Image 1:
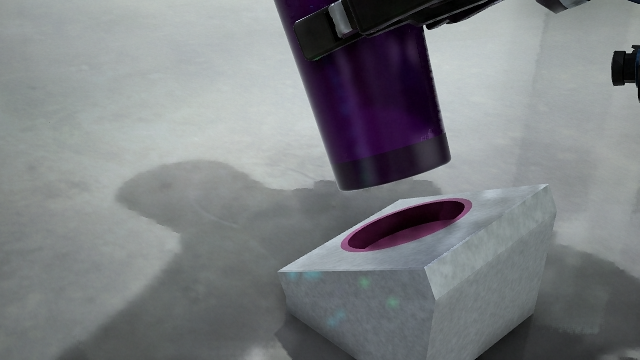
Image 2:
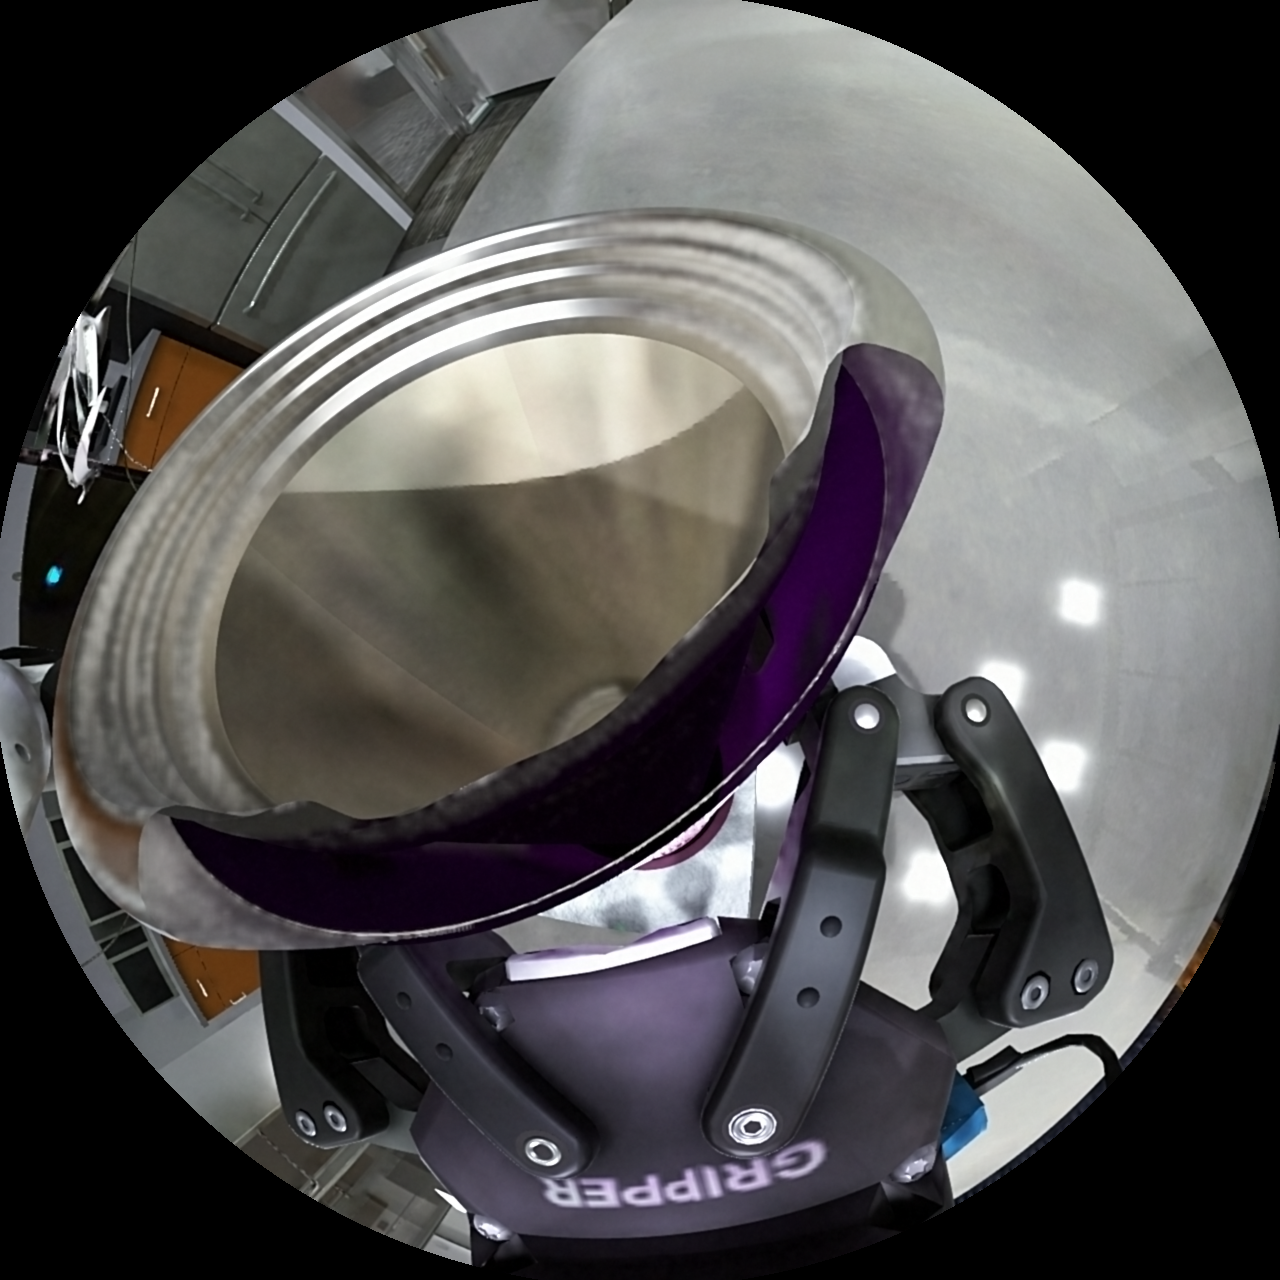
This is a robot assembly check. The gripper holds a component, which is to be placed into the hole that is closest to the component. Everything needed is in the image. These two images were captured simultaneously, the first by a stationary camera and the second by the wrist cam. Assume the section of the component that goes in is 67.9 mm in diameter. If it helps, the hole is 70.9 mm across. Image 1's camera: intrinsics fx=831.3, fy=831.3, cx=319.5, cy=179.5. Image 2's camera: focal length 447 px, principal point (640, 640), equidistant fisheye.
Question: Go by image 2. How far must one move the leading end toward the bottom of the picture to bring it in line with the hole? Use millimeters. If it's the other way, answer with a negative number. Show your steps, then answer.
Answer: Leading end at (632, 772), hole at (643, 780)
Gap along the axis ≈ 28.4 mm
Pushed straight in, it lands at (649, 783)
Its miss has a component of 4.3 px toward the bottom of the picture
Scale that way ≈ 2.23 px/mm
Offset = 4.3 / 2.23 = 1.9 mm
Final answer: -1.9
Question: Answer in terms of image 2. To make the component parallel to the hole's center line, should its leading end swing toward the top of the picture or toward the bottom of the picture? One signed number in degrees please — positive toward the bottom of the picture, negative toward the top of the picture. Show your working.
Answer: Leading end at (632, 772)
50 mm back along its center line: (605, 734)
If it were straight, that would be at (584, 738)
The difference has a component of 3.1 px toward the top of the picture
At about 3.52 px/mm, that's 3.1 / 3.52 = 0.9 mm
Its back end leans asin(0.9 / 50) = 1° that way, so its leading end points toward the bottom of the picture
Final answer: -1
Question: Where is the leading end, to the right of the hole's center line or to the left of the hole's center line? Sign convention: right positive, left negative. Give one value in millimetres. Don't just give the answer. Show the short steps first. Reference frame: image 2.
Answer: Leading end at (632, 772), hole at (643, 780)
Gap along the axis ≈ 28.4 mm
Pushed straight in, it lands at (649, 783)
Its miss has a component of 6.0 px right
Scale that way ≈ 2.24 px/mm
Offset = 6.0 / 2.24 = 2.7 mm
Final answer: +2.7
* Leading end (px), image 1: (395, 176)
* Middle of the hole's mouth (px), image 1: (405, 223)
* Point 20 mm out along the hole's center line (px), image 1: (394, 191)
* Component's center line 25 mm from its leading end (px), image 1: (383, 134)
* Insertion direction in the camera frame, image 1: [0.33, 0.93, 0.16]
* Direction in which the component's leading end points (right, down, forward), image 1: [0.27, 0.96, 0.07]
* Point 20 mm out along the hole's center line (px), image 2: (631, 771)
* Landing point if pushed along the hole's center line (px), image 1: (410, 221)
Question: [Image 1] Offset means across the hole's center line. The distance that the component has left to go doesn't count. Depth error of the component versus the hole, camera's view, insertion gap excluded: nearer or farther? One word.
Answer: farther
